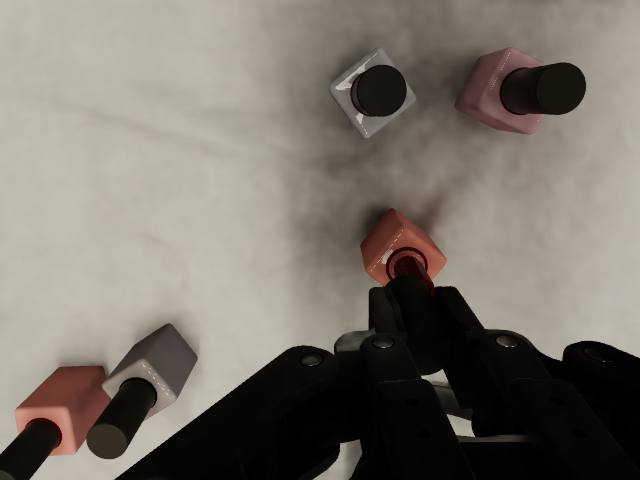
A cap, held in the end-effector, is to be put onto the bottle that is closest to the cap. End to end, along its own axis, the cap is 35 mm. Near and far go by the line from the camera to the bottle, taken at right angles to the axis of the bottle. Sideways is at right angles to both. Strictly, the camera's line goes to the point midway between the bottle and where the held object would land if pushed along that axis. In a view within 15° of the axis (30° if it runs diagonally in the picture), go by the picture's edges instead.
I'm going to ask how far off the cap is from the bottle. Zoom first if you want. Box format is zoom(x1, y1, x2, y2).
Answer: zoom(330, 240, 480, 390)
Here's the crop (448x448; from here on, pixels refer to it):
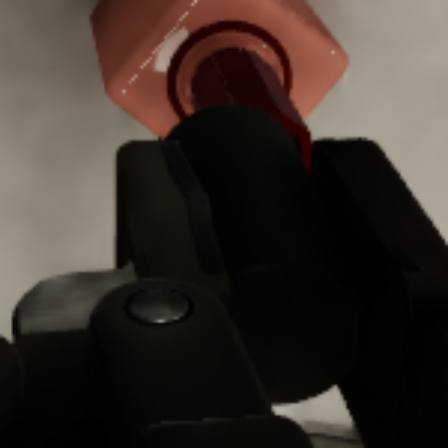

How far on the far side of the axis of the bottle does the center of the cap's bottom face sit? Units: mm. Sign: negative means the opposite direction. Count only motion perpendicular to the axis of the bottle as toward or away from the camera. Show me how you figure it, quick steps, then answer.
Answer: Leading end at (226, 167), bottle at (266, 159)
Gap along the axis ≈ 12.4 mm
Pushed straight on, it lands at (212, 132)
Its miss has a component of 45.7 px closer to the camera
Scale that way ≈ 7.49 px/mm
Offset = 45.7 / 7.49 = 6.1 mm
Final answer: -6.1

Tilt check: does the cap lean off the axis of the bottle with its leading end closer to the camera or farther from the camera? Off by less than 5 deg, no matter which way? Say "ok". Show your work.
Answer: Leading end at (226, 167)
30 mm back along its center line: (273, 308)
If it were straight, that would be at (269, 276)
The difference has a component of 33.0 px farther from the camera
At about 9.28 px/mm, that's 33.0 / 9.28 = 3.6 mm
Its tail end leans asin(3.6 / 30) = 7° that way, so its leading end points closer to the camera
Final answer: Closer

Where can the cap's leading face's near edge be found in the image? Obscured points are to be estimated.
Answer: (199, 108)

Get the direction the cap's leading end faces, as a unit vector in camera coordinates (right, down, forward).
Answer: [0.00, -0.37, 0.93]

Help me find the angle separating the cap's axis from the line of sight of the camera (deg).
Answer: 29 deg

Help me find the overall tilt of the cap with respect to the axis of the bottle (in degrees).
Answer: 7 deg
